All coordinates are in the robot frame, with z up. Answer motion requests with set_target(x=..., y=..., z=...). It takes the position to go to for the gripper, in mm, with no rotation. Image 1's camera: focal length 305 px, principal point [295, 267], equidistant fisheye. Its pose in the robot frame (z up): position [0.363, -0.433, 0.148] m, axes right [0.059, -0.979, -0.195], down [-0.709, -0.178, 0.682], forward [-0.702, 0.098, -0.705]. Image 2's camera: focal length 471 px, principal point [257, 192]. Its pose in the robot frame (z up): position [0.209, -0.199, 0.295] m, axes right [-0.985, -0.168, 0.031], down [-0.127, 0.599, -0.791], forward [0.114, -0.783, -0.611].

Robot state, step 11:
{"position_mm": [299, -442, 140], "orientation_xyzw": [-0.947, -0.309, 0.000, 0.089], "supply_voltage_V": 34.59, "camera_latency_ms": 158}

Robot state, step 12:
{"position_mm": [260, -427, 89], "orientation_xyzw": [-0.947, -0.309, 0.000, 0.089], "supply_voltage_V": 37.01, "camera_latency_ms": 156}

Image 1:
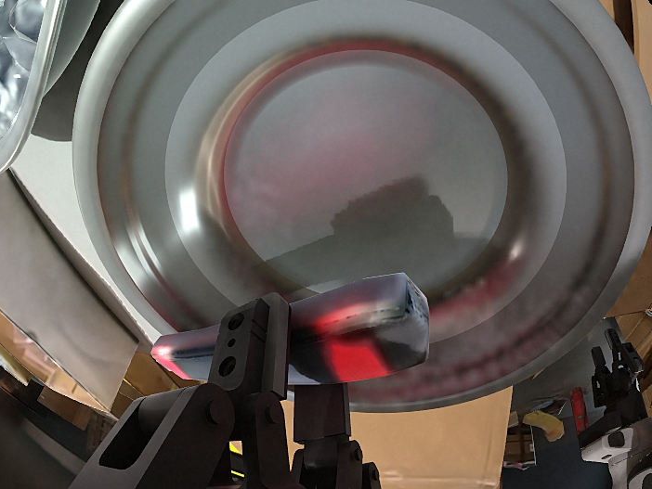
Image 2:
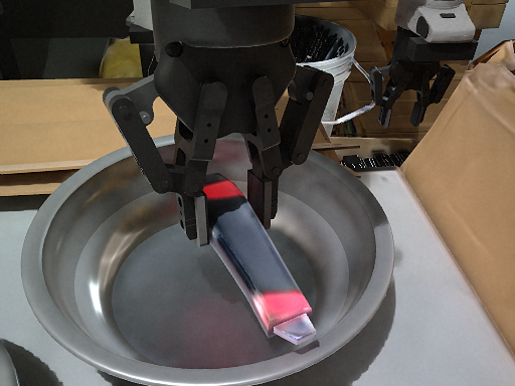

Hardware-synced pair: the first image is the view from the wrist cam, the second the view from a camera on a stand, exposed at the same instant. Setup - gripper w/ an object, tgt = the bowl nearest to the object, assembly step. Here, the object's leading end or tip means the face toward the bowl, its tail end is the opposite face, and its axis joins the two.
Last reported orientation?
[-0.947, -0.309, 0.000, 0.089]
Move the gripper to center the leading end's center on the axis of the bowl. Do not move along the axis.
set_target(x=288, y=-460, z=89)
